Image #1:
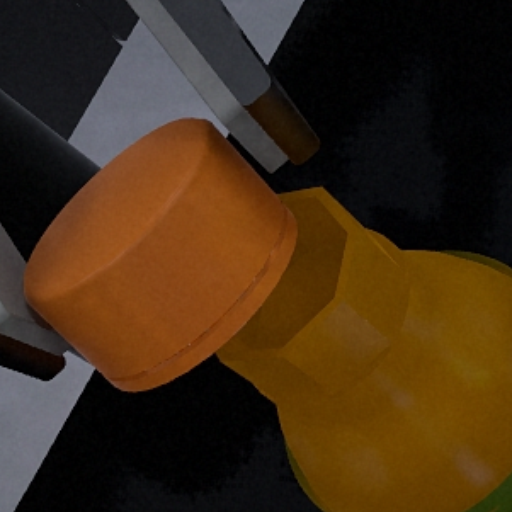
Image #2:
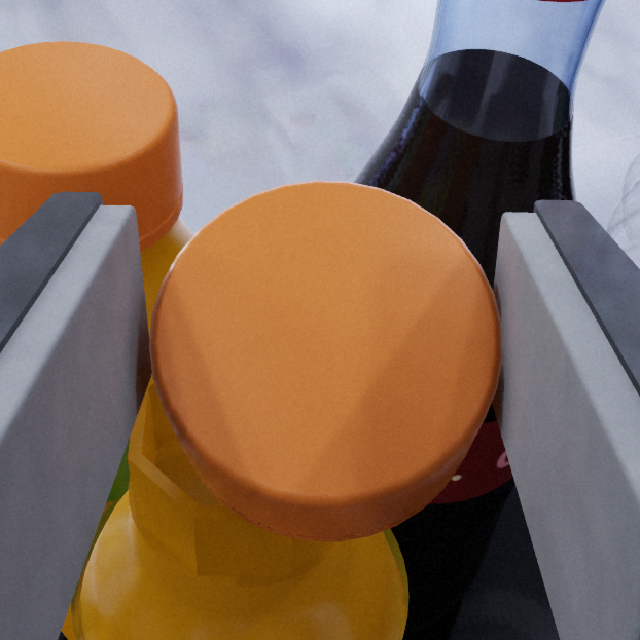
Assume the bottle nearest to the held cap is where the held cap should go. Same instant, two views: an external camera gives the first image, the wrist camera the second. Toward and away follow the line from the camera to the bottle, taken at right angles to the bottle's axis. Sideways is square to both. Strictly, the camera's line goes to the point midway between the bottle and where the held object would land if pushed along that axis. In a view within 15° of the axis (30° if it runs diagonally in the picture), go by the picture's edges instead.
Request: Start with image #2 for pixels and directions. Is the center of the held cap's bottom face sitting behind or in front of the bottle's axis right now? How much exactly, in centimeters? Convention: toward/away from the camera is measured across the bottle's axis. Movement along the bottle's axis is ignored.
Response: 0.04 cm behind
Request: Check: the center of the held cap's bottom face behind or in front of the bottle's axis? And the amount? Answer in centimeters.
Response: 0.04 cm behind
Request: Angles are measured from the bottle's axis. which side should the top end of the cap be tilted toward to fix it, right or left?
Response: right
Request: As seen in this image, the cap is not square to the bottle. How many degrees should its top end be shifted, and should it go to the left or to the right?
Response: 3.4 degrees, to the right
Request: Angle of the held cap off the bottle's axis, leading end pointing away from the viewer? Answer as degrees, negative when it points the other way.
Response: 20.7
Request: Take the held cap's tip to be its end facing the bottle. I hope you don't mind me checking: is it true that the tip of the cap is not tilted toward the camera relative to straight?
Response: Yes
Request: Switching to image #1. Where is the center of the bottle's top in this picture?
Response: [271, 274]
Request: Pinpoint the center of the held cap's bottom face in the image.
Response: [202, 299]
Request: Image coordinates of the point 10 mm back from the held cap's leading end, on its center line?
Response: [151, 246]
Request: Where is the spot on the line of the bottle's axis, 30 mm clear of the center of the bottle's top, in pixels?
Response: [123, 153]
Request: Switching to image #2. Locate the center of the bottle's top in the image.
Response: [247, 421]
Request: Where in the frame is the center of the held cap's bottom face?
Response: [326, 393]
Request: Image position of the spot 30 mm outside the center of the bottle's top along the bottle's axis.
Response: [251, 210]
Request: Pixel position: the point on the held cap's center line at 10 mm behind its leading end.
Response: [327, 360]
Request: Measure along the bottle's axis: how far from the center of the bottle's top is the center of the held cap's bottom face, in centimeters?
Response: 0.55 cm
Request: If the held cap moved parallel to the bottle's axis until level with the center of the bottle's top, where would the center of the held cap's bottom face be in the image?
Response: [322, 424]
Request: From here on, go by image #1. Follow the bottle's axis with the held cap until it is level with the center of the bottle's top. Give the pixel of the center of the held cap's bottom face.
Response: [226, 317]
